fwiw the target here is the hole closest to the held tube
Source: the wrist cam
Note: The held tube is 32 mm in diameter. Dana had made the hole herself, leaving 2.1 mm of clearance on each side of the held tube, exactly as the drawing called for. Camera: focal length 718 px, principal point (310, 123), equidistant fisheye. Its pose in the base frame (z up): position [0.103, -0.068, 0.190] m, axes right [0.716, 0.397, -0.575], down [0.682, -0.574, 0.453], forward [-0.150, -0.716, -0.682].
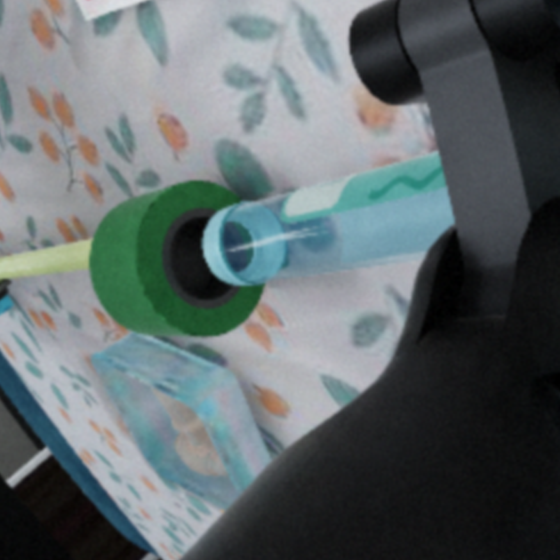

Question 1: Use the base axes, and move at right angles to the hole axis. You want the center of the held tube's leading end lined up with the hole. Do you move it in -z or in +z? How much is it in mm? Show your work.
Move down in the image ≈ 2.9 mm, along [0.81, -0.38, 0.45]
Move away from the camera ≈ 5.2 mm, along [0.41, -0.19, -0.89]
z: 2.9 × 0.45 + 5.2 × -0.89 = -3.3 mm
So: -z, 3.3 mm
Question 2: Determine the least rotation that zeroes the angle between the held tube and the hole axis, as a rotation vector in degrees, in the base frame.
[0, 0, -1]
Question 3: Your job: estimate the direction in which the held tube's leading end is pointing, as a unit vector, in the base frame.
[-0.41, -0.91, 0.00]
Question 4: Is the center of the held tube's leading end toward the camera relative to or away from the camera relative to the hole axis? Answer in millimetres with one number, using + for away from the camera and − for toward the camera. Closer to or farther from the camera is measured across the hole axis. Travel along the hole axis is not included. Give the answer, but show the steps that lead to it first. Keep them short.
Leading end at (233, 246), hole at (205, 258)
Gap along the axis ≈ 28.1 mm
Pushed straight in, it lands at (194, 253)
Its miss has a component of 10.1 px toward the camera
Scale that way ≈ 1.95 px/mm
Offset = 10.1 / 1.95 = 5.2 mm
So: -5.2
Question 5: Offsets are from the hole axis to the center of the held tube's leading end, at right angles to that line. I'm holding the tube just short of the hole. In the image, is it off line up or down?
up
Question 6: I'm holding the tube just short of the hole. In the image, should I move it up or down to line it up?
down
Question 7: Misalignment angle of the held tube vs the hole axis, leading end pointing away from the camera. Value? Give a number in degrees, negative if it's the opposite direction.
+1
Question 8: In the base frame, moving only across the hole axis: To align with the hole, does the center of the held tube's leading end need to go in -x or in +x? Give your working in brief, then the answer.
Move down in the image ≈ 2.9 mm, along [0.81, -0.38, 0.45]
Move away from the camera ≈ 5.2 mm, along [0.41, -0.19, -0.89]
x: 2.9 × 0.81 + 5.2 × 0.41 = 4.5 mm
So: +x
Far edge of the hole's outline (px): (239, 252)
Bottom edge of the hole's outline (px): (212, 299)
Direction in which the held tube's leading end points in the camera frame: [-0.66, 0.24, 0.72]
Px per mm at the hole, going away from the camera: 1.9
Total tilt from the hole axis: 1°
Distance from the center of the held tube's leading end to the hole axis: 5.9 mm
